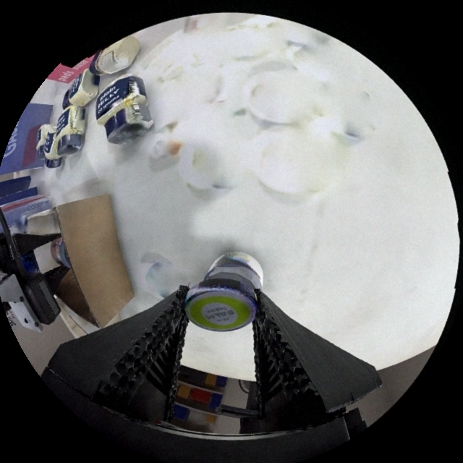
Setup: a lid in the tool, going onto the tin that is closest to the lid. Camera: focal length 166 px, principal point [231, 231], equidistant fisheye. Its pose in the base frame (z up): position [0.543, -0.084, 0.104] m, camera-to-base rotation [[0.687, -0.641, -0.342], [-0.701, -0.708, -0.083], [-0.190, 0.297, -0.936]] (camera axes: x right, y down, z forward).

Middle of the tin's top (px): [229, 295]
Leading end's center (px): [220, 304]
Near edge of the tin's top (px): [237, 273]
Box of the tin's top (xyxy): [202, 271, 258, 315]
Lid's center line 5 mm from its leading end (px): [220, 311]
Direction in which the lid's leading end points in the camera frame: [0.00, -0.42, 0.91]
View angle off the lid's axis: 50°
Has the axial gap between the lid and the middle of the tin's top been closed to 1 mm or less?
No
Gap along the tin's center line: 10 mm
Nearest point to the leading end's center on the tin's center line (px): [225, 307]
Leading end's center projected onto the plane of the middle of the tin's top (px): [224, 293]
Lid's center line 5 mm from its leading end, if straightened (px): [218, 310]
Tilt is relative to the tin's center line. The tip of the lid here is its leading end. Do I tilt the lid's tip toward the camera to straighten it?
No.
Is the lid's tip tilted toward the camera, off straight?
Yes.
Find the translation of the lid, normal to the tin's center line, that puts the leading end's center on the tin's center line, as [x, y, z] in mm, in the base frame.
[1.2, -3.0, 0.0]
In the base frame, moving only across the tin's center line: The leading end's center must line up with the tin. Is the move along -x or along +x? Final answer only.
+x
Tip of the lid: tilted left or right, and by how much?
Left by 12°
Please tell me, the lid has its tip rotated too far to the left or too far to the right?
Too far to the left.
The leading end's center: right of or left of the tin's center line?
Left
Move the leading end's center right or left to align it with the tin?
Right
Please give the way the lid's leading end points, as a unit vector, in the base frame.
[-0.04, 0.22, -0.98]
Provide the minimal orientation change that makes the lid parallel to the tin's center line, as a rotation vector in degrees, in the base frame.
[-13, -2, 0]
